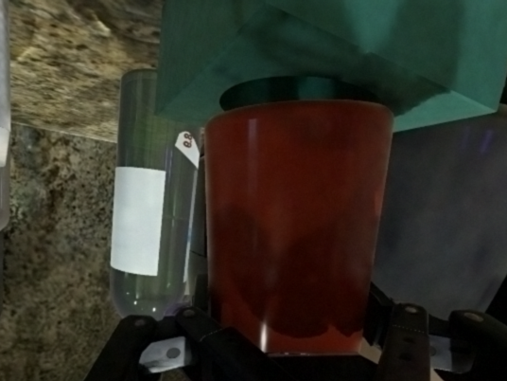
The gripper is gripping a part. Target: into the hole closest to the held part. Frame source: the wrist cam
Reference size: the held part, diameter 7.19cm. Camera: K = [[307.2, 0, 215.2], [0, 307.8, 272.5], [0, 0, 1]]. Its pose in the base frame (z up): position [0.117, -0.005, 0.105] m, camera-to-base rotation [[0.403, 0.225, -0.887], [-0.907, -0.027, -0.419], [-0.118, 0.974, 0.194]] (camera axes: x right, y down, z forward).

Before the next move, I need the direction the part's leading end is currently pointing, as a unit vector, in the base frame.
[0.06, 0.18, -0.98]
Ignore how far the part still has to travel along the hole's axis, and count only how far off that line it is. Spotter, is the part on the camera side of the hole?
Yes
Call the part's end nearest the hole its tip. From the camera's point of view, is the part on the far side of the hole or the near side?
The near side
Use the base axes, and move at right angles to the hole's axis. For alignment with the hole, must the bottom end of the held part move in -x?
yes
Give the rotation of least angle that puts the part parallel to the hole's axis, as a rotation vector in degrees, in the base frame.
[-10, 4, 0]
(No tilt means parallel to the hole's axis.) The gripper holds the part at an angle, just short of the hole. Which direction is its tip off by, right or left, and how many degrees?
Left, 6.3 degrees
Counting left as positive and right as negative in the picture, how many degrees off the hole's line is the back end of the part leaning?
-6.3°
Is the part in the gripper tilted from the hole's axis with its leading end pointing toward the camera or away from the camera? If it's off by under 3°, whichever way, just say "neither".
toward
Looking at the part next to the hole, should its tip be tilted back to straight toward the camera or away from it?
Its tip should be tilted back away from the camera.
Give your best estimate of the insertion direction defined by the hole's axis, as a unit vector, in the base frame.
[0.00, 0.00, -1.00]
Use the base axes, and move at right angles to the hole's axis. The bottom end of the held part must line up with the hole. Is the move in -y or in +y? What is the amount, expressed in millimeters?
14 mm -y
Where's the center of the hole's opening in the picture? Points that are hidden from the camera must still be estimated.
[296, 111]
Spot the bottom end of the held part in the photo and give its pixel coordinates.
[293, 116]
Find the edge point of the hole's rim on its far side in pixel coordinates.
[293, 132]
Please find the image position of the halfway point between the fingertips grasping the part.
[274, 283]
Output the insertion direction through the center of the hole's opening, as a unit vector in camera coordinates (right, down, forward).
[0.12, -0.97, -0.19]
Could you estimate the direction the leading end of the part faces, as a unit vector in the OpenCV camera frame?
[-0.02, -0.95, -0.32]
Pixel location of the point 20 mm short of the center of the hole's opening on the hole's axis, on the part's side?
[289, 156]
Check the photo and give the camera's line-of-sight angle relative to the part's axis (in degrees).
82.1
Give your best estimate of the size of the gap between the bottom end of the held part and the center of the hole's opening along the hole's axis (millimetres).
9
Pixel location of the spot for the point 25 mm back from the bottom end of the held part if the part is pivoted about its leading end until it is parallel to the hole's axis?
[283, 180]
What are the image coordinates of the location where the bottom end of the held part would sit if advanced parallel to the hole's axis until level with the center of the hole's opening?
[297, 91]
